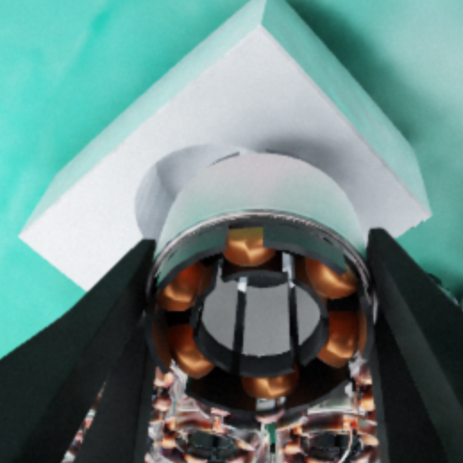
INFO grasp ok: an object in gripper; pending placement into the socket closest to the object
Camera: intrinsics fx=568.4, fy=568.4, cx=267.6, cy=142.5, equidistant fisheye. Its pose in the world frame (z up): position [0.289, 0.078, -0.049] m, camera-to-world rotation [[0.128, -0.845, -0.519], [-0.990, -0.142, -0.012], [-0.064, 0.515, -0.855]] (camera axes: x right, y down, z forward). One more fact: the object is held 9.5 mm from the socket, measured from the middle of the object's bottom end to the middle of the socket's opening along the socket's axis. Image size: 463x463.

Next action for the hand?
Swing the object's tail end 12° away from the viewer, pivoting on its leading end. Shift the object 1.05 cm to the left and 0.74 cm away from the viewer. Then guide it straight in.
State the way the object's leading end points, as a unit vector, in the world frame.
[-0.20, 0.03, -0.98]
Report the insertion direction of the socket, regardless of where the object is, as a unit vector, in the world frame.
[0.00, 0.00, -1.00]
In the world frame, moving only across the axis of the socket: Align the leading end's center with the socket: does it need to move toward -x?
yes
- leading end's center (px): [262, 228]
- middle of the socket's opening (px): [221, 220]
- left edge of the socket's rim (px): [134, 205]
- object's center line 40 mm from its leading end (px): [259, 335]
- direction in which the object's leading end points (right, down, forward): [0.01, -0.34, 0.94]
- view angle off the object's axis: 29°
